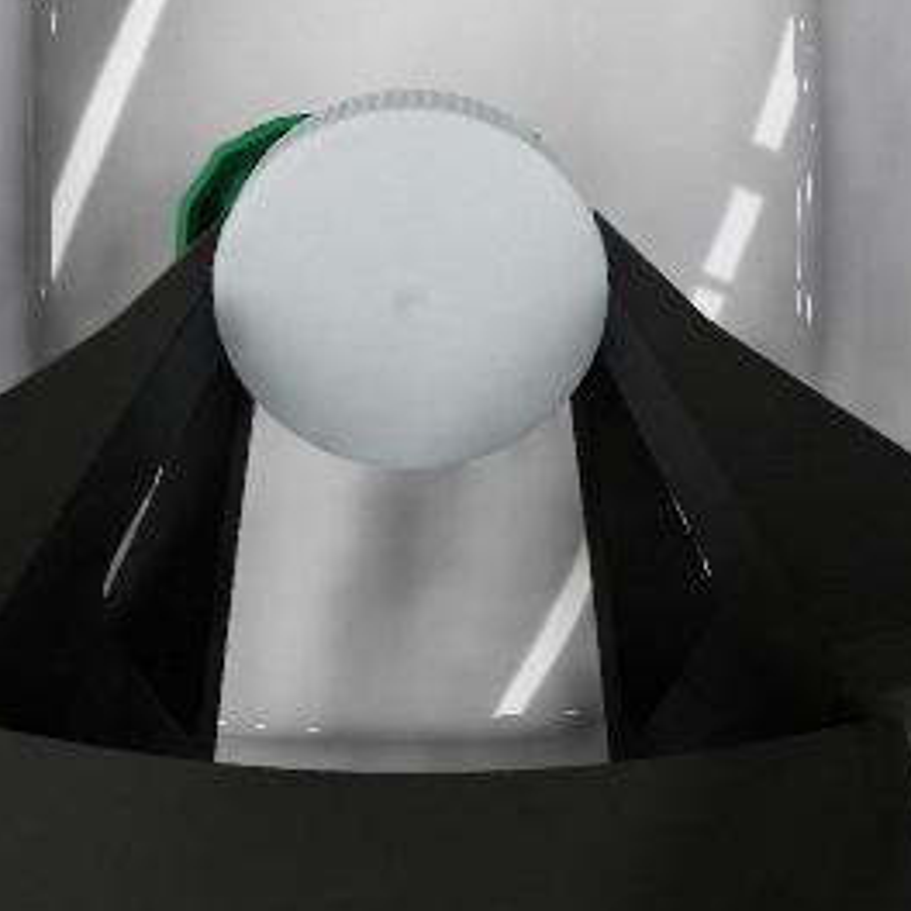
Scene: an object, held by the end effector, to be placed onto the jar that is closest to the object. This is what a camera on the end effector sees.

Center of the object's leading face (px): [411, 272]
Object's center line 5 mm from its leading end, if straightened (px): [411, 278]
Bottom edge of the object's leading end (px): [411, 431]
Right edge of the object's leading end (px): [596, 269]
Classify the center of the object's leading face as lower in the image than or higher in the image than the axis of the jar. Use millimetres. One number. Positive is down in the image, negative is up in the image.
0.4
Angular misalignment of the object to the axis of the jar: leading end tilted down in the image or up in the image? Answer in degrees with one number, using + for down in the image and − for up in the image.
-14
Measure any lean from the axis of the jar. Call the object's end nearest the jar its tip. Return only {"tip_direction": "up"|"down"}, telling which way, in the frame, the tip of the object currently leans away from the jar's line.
{"tip_direction": "up"}
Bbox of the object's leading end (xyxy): [227, 89, 596, 431]
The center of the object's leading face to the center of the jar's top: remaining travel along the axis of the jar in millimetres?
Hard to tell when looking along the axis: probably 13 to 26 mm. A look from the side would help.
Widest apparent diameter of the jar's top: 274 px
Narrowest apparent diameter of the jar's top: 263 px
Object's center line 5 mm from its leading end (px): [410, 289]
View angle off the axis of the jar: 9 degrees
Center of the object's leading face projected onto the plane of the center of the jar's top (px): [411, 255]
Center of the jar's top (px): [305, 251]
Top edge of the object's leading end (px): [410, 88]
